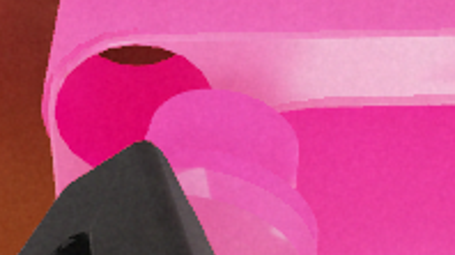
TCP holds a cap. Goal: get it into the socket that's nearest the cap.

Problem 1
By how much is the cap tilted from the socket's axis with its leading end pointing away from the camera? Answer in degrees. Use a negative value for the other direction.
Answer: -11
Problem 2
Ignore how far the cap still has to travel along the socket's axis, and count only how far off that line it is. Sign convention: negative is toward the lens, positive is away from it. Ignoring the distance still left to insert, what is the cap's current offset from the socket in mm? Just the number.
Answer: 2.9
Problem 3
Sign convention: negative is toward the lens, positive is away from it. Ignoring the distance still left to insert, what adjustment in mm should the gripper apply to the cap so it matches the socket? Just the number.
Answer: -2.9
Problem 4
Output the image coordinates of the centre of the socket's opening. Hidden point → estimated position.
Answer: (135, 112)
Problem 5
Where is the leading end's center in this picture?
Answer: (223, 142)
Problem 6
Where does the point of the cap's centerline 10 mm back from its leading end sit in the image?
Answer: (211, 197)
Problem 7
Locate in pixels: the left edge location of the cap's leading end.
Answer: (150, 133)
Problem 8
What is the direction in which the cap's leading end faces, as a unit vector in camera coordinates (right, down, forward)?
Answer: [0.18, -0.63, 0.76]
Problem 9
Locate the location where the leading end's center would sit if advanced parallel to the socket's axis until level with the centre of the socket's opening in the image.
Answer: (220, 122)
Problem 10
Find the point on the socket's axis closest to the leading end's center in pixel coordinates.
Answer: (135, 132)
